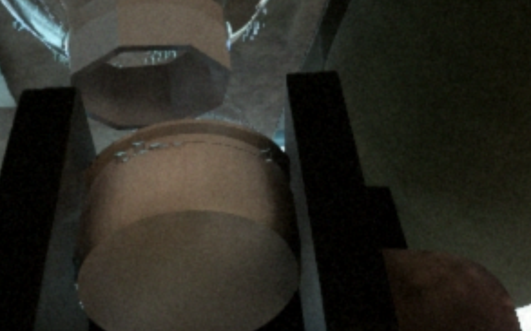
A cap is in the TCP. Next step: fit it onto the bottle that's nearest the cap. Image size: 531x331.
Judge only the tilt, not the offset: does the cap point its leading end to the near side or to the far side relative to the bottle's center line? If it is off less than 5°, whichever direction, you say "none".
far side
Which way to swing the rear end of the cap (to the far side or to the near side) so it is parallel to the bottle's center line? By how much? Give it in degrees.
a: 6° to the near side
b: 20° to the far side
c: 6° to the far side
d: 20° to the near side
b
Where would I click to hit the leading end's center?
[188, 202]
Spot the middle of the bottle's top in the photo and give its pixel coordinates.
[150, 91]
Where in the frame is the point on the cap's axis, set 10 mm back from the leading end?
[193, 260]
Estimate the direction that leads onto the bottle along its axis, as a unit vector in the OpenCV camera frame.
[-0.12, -0.85, 0.51]
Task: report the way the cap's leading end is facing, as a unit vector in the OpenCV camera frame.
[-0.08, -0.62, 0.78]
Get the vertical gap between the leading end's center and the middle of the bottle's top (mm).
18.7
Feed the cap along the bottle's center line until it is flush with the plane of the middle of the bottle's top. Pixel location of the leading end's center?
[176, 86]
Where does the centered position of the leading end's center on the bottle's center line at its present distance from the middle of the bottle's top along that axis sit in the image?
[160, 207]
